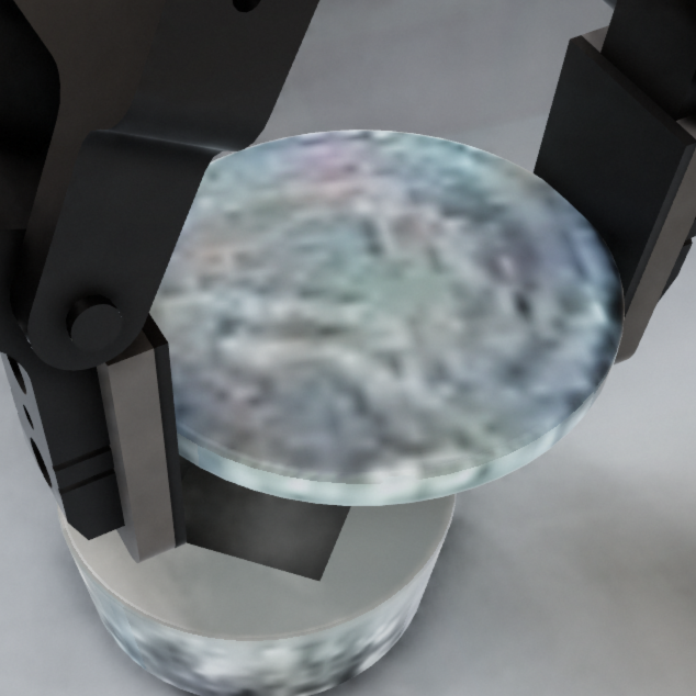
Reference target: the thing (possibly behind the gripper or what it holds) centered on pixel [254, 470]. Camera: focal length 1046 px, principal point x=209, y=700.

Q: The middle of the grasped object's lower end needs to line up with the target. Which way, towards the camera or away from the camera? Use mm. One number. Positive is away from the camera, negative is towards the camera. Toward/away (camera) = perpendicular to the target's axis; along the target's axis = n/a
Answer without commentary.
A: -2.4
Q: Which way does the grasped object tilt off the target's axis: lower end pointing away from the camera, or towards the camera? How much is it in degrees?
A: 1° towards
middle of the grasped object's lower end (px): x=354, y=314
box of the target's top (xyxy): [54, 327, 457, 641]
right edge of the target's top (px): x=459, y=471
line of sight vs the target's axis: 41°
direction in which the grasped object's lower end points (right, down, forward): [0.06, 0.50, 0.87]
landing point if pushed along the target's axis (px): x=342, y=458
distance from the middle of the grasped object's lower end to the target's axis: 13.5 mm
